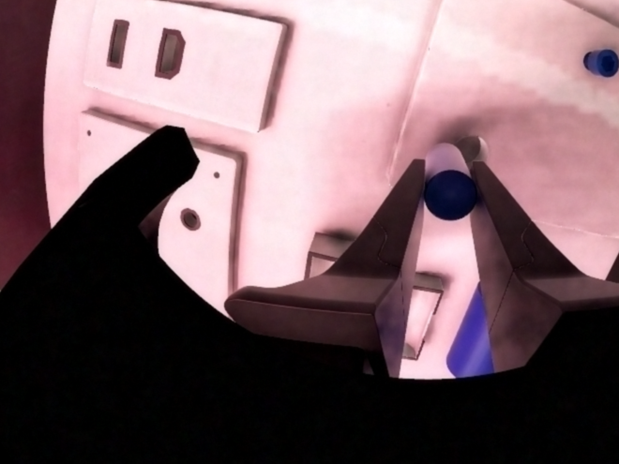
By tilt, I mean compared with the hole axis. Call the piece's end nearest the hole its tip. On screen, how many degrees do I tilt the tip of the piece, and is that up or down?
4°, up

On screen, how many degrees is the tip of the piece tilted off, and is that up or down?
4°, down

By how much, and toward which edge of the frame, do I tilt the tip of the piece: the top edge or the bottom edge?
4° toward the top edge

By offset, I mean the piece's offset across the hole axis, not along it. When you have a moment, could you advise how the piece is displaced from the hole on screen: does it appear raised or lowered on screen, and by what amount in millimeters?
Lowered, 1.6 mm

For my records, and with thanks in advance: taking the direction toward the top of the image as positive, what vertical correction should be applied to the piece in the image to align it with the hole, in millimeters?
+1.6 mm

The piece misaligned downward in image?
Yes

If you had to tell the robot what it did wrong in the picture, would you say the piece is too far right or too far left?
I'd say it's too far left.

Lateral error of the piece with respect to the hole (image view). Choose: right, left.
Left

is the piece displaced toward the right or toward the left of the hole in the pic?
toward the left

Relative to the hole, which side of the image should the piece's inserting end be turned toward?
Left
